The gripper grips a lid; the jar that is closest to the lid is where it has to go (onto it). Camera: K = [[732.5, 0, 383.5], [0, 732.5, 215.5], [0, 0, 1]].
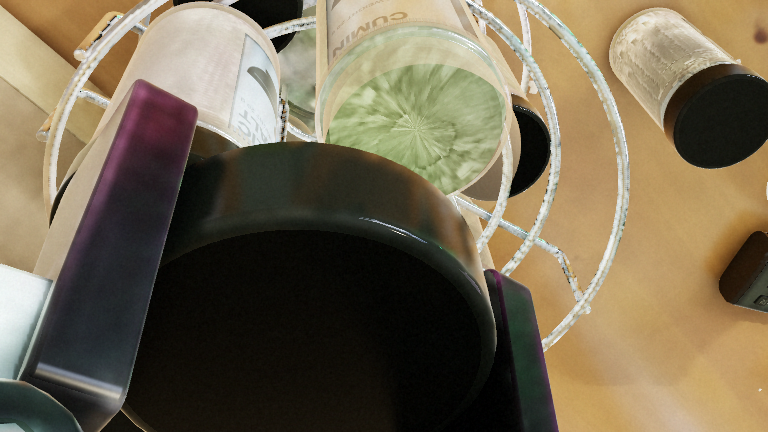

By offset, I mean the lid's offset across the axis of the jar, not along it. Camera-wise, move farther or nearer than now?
Farther
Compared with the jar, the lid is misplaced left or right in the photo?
Left
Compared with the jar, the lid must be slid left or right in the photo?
Right
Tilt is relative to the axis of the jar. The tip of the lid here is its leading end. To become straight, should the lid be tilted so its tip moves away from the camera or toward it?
It should be tilted so its tip moves away from the camera.
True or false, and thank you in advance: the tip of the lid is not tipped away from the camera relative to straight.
True
